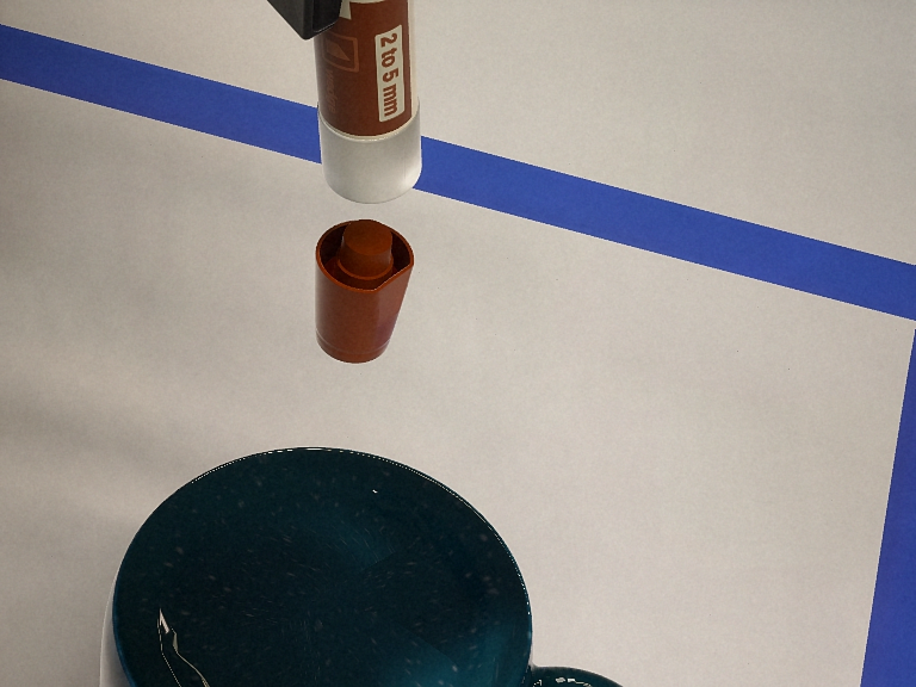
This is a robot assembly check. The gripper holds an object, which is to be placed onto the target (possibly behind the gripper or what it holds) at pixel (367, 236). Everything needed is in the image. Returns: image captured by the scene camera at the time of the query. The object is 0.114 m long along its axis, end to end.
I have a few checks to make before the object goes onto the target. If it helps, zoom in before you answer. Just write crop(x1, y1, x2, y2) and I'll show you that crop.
crop(180, 0, 520, 340)
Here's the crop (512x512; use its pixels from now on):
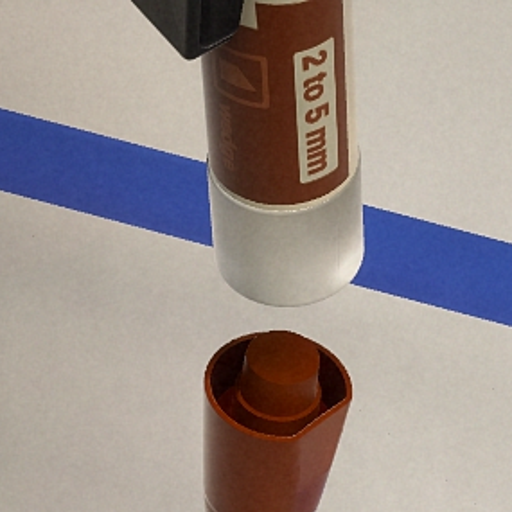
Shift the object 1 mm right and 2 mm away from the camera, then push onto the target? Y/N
No. Tilt the object's top 8.3 degrees right and 3.6 degrees away from the camera, pivoting on its lower end. Then make that move, and push it straight on.
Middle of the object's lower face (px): (289, 252)
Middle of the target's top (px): (282, 356)
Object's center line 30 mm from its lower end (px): (278, 72)
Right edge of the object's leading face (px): (363, 257)
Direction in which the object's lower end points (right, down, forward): [0.01, 0.62, 0.78]
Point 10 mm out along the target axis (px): (292, 300)
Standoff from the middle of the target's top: 20 mm
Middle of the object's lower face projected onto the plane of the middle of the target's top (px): (270, 368)
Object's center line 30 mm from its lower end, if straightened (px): (318, 65)
